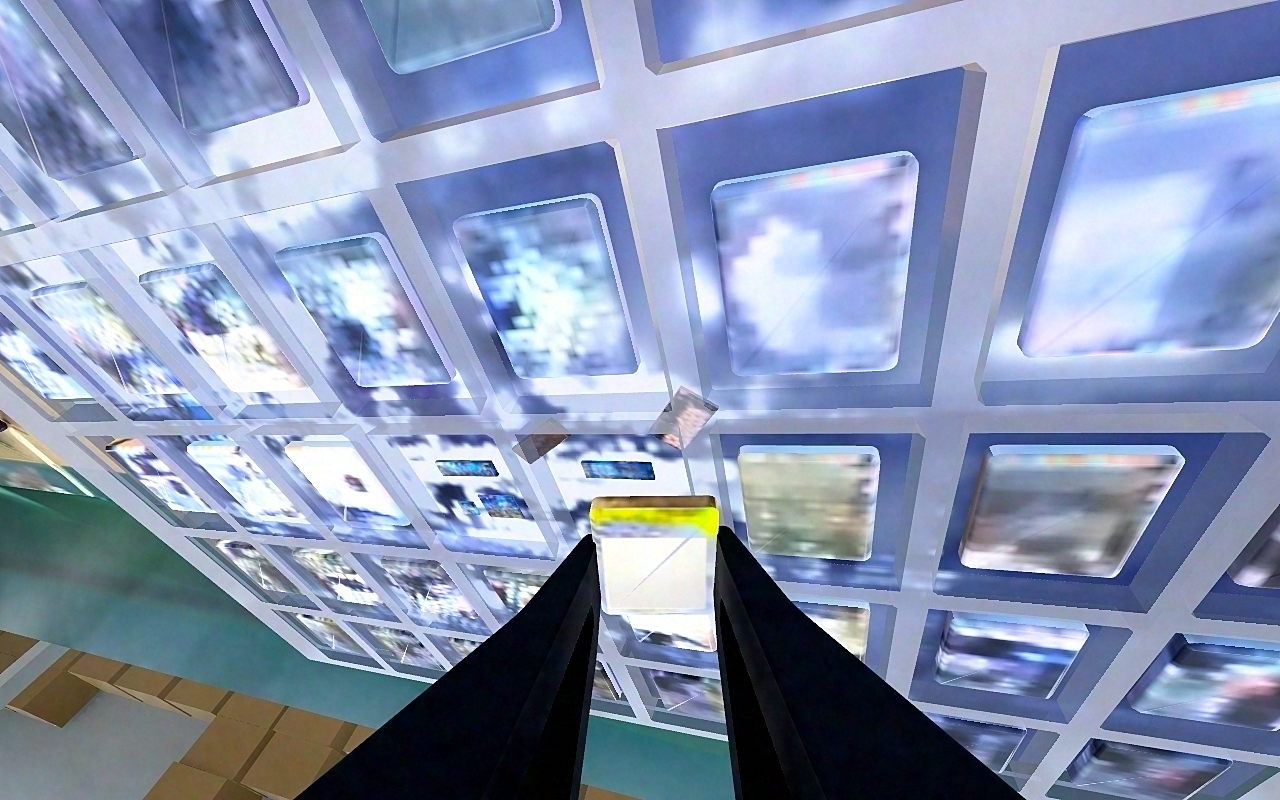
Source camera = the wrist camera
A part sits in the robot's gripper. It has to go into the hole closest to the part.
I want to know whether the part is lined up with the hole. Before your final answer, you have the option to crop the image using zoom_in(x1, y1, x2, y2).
zoom_in(510, 280, 1030, 800)
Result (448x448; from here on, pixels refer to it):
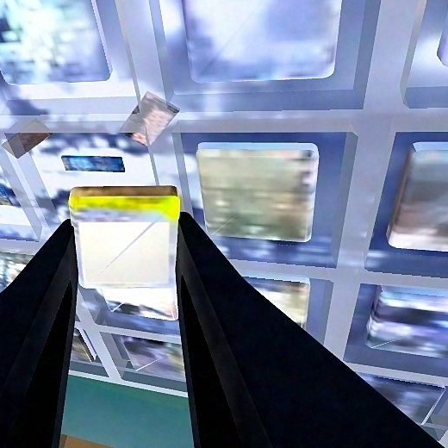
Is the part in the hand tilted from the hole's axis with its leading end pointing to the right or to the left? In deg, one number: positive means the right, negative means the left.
-9
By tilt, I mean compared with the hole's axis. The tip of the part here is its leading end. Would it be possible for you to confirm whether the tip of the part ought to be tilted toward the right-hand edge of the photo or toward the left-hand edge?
It ought to be tilted toward the right-hand edge.
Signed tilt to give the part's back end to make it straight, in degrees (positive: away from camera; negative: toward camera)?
+12°
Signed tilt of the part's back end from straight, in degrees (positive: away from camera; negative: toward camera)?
-12°
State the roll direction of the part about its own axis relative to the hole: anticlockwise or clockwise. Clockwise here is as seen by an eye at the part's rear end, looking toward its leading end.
clockwise
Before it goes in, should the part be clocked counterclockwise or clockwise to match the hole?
counterclockwise
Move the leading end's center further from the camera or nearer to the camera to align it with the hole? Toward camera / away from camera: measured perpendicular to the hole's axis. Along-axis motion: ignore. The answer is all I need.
nearer
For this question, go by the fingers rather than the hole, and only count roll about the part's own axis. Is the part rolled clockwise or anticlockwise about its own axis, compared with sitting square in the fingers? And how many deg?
anticlockwise, 1°
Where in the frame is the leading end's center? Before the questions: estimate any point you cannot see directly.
[126, 232]
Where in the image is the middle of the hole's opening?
[93, 197]
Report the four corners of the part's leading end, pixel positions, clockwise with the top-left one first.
[70, 184], [178, 183], [175, 274], [81, 273]
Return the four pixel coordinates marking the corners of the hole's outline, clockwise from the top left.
[3, 132], [144, 132], [171, 253], [56, 243]
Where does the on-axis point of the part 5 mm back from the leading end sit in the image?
[125, 247]
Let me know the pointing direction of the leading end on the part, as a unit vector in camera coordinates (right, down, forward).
[0.04, -0.49, 0.87]
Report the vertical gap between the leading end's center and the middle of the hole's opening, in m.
0.006 m
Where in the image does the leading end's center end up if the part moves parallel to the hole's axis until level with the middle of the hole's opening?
[130, 214]
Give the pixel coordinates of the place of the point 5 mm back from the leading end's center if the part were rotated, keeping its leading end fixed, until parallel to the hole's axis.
[121, 248]
